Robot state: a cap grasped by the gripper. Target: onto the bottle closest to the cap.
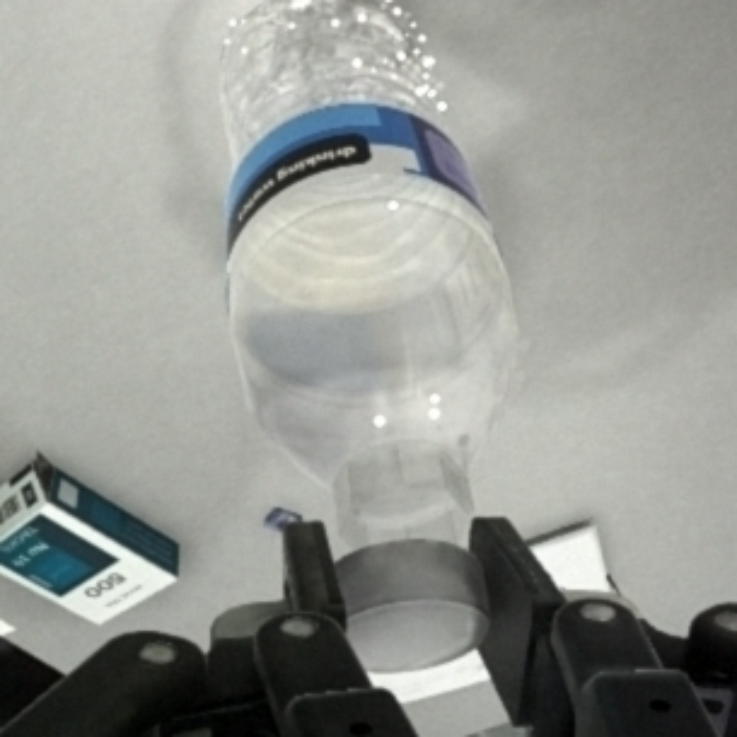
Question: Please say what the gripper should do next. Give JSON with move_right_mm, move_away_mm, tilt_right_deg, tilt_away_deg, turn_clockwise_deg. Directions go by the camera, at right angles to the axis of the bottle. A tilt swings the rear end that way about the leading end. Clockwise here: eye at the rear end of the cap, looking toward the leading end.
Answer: {"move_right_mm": 2.7, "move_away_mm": -6.3, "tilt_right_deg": 1, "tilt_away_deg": -6, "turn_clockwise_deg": 0}
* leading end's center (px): (399, 579)
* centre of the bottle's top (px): (407, 524)
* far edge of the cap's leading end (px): (405, 616)
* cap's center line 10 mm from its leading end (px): (405, 631)
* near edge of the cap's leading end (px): (392, 537)
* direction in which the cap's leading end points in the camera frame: [-0.01, -0.78, 0.62]
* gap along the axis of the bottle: 7.0 mm
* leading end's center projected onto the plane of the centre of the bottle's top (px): (394, 548)
